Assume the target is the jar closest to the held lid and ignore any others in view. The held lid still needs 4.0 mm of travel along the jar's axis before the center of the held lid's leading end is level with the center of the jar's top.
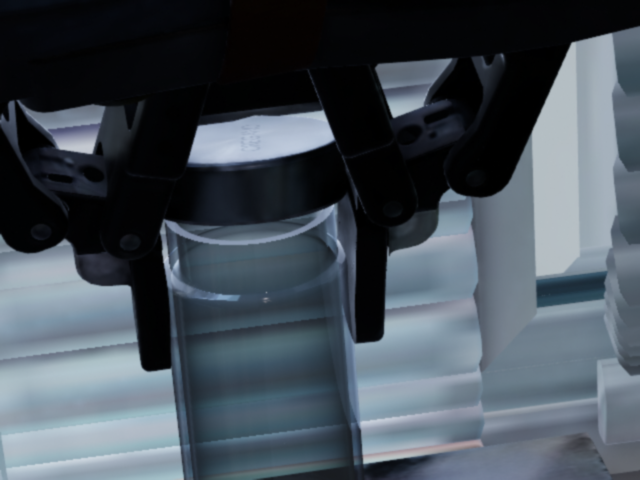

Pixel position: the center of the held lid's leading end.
[248, 197]
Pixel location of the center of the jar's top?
[249, 208]
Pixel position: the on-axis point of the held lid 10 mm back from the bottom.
[244, 154]
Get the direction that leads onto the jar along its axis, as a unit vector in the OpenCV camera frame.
[0.07, 0.90, 0.42]
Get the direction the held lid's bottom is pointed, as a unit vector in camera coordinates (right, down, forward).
[0.08, 0.96, 0.28]
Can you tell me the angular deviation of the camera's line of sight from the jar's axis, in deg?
66°
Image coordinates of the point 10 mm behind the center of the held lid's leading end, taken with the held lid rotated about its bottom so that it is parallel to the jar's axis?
[244, 156]
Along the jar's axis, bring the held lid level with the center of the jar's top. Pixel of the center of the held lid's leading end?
[250, 214]
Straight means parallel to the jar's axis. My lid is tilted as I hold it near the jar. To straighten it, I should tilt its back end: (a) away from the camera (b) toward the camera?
b
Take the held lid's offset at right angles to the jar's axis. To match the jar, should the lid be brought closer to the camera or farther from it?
Farther
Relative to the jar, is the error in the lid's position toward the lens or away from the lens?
Toward the lens
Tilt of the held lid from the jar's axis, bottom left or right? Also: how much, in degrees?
0°
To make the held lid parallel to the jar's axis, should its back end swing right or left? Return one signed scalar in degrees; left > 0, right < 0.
0
